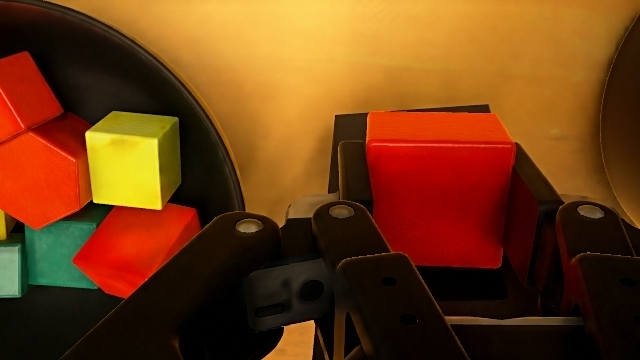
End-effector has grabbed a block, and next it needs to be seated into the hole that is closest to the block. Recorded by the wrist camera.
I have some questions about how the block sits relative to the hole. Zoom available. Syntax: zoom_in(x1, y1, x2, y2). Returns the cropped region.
zoom_in(300, 50, 560, 310)
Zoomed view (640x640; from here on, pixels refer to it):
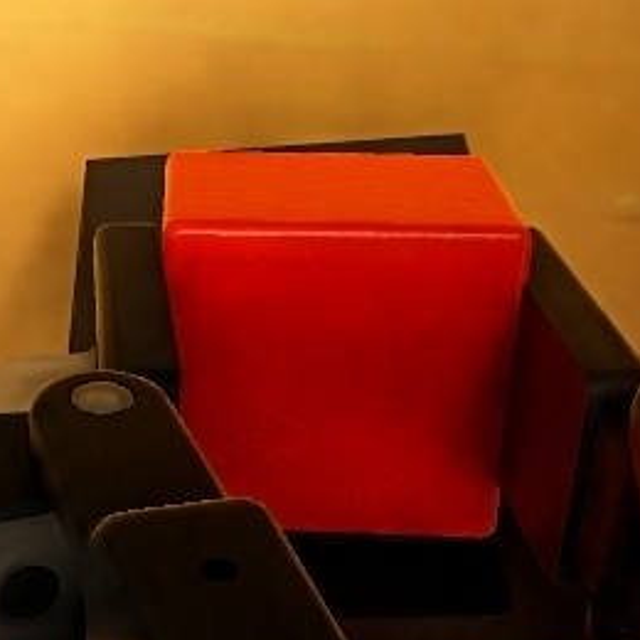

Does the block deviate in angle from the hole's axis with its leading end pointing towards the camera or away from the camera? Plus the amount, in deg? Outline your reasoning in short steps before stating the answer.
Leading end at (315, 477)
30 mm back along its center line: (332, 233)
If it were straight, that would be at (310, 270)
The difference has a component of 46.5 px away from the camera
At about 5.69 px/mm, that's 46.5 / 5.69 = 8.2 mm
Its back end leans asin(8.2 / 30) = 16° that way, so its leading end points towards the camera
Answer: 16 degrees towards

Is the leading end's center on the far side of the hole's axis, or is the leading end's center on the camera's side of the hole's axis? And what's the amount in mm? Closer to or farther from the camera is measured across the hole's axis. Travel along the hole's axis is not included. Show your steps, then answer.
Leading end at (315, 477), hole at (311, 517)
Gap along the axis ≈ 6.8 mm
Pushed straight in, it lands at (316, 518)
Its miss has a component of 1.4 px towards the camera
Scale that way ≈ 6.22 px/mm
Offset = 1.4 / 6.22 = 0.2 mm
Answer: 0.2 mm to the camera's side

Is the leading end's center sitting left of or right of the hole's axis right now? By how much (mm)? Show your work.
Leading end at (315, 477), hole at (311, 517)
Gap along the axis ≈ 6.8 mm
Pushed straight in, it lands at (316, 518)
Its miss has a component of 4.8 px right
Scale that way ≈ 8.59 px/mm
Offset = 4.8 / 8.59 = 0.6 mm
Answer: 0.6 mm right

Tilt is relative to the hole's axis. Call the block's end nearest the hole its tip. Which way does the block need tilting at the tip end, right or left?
Right

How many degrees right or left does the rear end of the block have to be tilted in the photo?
5° left.

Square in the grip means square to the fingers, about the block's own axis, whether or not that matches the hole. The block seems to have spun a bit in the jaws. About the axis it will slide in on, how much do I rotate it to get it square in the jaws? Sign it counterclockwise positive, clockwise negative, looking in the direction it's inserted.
4°

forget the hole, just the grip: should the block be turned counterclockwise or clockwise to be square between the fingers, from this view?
counterclockwise

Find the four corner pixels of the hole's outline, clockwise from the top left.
(139, 436), (472, 421), (514, 614), (133, 624)

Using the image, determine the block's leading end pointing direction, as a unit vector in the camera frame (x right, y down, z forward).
[0.01, 0.92, 0.40]
